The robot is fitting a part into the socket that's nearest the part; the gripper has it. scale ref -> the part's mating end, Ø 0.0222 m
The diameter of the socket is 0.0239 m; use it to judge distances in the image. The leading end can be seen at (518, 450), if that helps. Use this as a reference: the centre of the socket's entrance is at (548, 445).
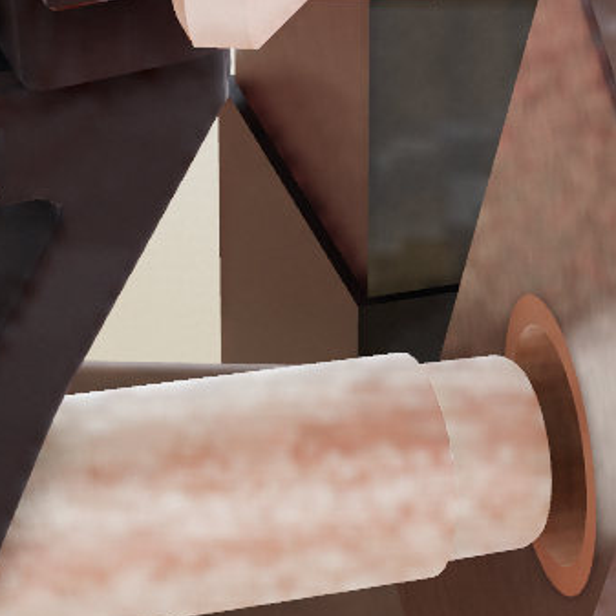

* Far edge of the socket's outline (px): (517, 450)
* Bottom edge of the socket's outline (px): (567, 567)
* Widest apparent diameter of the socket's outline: 244 px
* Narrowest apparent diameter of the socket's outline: 65 px
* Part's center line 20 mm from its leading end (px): (325, 478)
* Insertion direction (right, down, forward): [0.95, -0.14, 0.27]
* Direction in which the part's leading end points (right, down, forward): [0.93, -0.14, 0.34]
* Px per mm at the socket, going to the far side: 2.7
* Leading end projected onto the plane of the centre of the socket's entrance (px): (544, 446)
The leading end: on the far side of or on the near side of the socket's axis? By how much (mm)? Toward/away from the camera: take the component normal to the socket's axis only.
1.8 mm to the far side
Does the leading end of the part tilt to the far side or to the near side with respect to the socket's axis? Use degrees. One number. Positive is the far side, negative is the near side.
4.4
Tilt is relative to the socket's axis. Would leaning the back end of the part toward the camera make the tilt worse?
Yes
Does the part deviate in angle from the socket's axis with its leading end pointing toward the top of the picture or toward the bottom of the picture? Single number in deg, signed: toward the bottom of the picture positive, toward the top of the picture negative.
0.2
